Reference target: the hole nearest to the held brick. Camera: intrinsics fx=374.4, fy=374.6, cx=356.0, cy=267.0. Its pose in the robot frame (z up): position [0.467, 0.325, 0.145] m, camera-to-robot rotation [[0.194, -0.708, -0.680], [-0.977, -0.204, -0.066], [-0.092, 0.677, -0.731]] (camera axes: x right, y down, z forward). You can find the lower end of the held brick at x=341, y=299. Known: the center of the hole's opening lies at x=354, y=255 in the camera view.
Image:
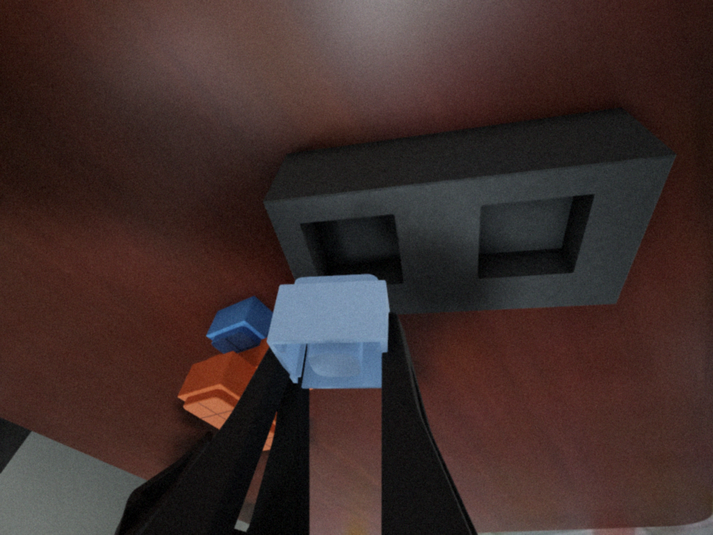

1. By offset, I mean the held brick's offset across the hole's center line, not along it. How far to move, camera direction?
0.8 mm away from the camera.
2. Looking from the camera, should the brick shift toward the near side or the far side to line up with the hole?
Far side
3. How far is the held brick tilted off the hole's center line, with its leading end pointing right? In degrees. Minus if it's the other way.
-3
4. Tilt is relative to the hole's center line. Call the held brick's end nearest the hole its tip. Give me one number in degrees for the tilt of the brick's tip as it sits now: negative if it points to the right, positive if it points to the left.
+3°
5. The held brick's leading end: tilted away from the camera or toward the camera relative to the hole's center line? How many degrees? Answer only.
7° toward
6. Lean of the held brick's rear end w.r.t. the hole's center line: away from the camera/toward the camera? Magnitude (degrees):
7° away
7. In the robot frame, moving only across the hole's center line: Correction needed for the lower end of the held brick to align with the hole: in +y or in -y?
-y
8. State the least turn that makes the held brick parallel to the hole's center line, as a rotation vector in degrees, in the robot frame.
[-4, 7, 0]
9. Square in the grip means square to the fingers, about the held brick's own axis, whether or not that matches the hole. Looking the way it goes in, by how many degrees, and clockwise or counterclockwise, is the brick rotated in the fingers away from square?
It's rotated 7° clockwise away from square.
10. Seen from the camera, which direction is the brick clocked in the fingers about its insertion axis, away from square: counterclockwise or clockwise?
clockwise
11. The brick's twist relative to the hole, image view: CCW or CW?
CW
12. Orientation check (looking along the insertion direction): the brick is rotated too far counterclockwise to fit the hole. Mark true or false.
False
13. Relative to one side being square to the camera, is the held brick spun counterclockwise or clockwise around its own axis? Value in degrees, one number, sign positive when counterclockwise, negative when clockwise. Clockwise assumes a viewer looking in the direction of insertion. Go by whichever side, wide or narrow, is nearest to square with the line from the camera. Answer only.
+13
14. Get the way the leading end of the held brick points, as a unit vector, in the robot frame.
[0.12, 0.06, -0.99]
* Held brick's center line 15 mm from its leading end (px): x=337, y=339
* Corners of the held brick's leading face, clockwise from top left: x=292, y=276, x=377, y=272, x=384, y=319, x=312, y=321
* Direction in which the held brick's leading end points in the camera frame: [0.05, -0.77, 0.64]
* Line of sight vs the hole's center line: 41°
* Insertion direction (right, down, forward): [0.09, -0.68, 0.73]
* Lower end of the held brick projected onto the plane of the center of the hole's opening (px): x=349, y=252
